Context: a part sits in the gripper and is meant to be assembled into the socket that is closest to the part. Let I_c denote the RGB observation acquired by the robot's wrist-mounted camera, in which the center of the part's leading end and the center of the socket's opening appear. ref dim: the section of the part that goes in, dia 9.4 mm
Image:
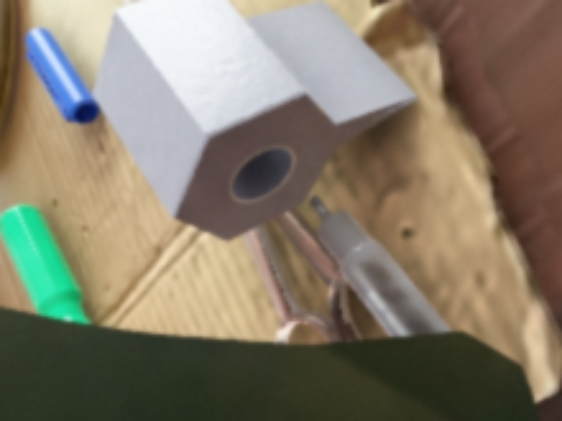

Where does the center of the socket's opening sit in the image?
(263, 175)

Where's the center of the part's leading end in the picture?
(311, 197)

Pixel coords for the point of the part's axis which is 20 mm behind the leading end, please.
(369, 270)

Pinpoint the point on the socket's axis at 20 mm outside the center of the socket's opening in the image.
(320, 251)

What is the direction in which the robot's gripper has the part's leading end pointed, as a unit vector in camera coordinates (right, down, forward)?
[-0.55, -0.73, 0.41]

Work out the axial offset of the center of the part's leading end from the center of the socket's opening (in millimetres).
5 mm

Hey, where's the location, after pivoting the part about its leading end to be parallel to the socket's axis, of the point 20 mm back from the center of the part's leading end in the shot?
(368, 270)

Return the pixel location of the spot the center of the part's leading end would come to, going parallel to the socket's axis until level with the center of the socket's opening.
(299, 182)

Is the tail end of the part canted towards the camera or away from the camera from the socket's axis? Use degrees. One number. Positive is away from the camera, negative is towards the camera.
0

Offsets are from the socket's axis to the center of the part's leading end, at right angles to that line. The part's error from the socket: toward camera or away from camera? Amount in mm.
Away from camera, 11 mm.

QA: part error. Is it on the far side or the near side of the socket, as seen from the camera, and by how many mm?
Far side, 11 mm
